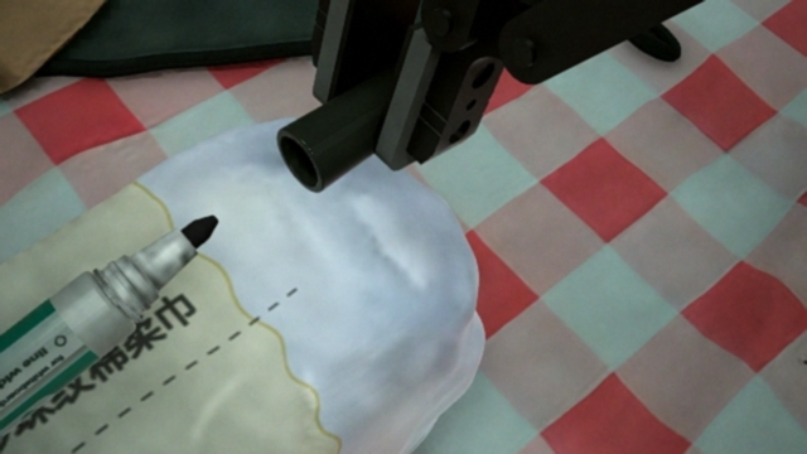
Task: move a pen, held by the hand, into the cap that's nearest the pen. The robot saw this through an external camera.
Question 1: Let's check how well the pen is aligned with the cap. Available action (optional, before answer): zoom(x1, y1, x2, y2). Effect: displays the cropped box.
zoom(80, 10, 350, 280)
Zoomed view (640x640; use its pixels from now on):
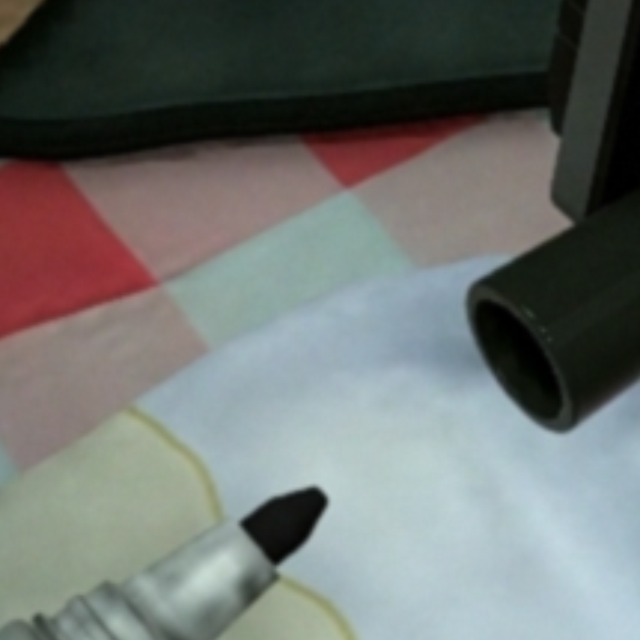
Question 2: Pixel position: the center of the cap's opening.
x=518, y=359
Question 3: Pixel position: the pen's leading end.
x=323, y=492
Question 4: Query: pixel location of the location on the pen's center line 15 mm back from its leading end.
x=187, y=600
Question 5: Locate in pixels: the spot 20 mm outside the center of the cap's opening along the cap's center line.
x=342, y=474
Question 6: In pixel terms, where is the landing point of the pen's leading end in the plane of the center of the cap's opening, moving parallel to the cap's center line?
x=516, y=367
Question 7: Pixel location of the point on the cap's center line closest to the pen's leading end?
x=324, y=486
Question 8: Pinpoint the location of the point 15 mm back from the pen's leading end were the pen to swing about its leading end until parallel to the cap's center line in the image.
x=180, y=586
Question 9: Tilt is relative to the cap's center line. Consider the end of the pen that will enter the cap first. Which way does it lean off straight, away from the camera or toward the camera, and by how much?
Toward the camera, 10°
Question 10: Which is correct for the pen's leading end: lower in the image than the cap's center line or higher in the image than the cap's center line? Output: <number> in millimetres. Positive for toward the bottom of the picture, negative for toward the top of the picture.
0
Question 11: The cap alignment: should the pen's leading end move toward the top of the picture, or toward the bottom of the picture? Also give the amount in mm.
0 mm
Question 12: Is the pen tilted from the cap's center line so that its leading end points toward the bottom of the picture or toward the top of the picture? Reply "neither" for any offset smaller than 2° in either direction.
Up
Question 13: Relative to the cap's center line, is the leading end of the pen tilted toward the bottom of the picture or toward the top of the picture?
Up
